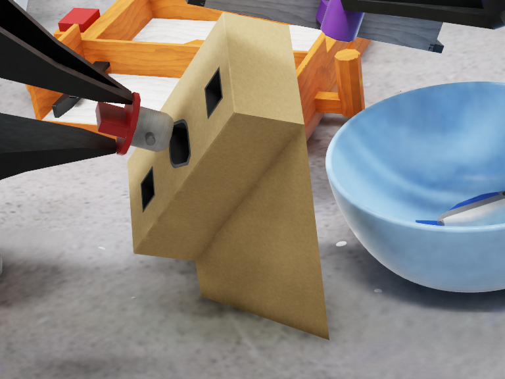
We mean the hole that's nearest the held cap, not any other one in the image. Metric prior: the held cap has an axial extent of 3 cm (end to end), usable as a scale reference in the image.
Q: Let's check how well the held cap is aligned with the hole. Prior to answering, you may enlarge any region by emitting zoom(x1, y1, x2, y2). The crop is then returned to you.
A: zoom(70, 70, 230, 230)
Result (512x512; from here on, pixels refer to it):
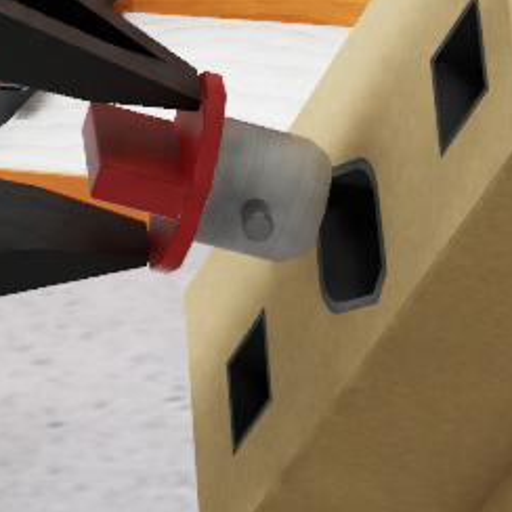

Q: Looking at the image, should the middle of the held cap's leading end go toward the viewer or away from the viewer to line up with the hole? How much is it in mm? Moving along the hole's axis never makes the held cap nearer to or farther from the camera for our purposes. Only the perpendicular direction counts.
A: away, 4 mm

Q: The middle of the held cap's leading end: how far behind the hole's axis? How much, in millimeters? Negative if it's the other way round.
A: -4

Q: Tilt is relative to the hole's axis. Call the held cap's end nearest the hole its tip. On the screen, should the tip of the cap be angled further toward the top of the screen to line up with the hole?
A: Yes

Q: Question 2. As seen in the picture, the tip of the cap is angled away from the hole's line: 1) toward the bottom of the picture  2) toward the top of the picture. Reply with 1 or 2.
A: 1

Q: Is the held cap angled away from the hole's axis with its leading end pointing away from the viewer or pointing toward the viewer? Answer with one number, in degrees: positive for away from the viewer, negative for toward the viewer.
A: -8

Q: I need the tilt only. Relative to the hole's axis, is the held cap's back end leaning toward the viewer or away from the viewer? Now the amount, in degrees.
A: away, 8°

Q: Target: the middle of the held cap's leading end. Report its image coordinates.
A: (315, 206)

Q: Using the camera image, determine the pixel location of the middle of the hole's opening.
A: (348, 235)

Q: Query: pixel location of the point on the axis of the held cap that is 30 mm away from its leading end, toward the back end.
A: (93, 148)

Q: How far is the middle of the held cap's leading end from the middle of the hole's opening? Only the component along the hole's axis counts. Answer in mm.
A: 6 mm

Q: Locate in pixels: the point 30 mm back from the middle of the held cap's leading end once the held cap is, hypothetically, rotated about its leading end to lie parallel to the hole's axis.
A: (96, 170)

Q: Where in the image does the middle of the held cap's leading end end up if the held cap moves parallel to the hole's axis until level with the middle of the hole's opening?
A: (361, 213)

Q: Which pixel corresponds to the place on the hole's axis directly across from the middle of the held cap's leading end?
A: (302, 228)

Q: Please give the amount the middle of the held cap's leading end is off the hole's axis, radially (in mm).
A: 5 mm
